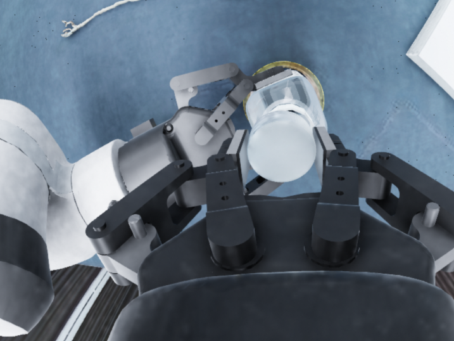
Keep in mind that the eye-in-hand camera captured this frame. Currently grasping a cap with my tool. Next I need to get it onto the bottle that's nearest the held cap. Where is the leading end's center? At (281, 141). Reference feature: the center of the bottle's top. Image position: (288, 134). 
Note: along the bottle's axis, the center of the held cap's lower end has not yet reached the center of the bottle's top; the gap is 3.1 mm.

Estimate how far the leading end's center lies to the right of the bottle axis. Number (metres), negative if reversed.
-0.0047

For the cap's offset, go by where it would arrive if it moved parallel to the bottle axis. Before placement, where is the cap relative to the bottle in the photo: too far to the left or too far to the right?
It's too far to the left.

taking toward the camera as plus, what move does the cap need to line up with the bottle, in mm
+3.3 mm

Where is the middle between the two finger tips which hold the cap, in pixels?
(281, 146)

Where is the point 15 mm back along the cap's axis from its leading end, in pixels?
(281, 151)

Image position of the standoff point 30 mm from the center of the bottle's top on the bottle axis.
(290, 150)

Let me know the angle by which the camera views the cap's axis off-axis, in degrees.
23°

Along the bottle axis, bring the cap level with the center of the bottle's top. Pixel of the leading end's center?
(281, 139)

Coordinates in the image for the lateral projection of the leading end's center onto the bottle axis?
(288, 135)
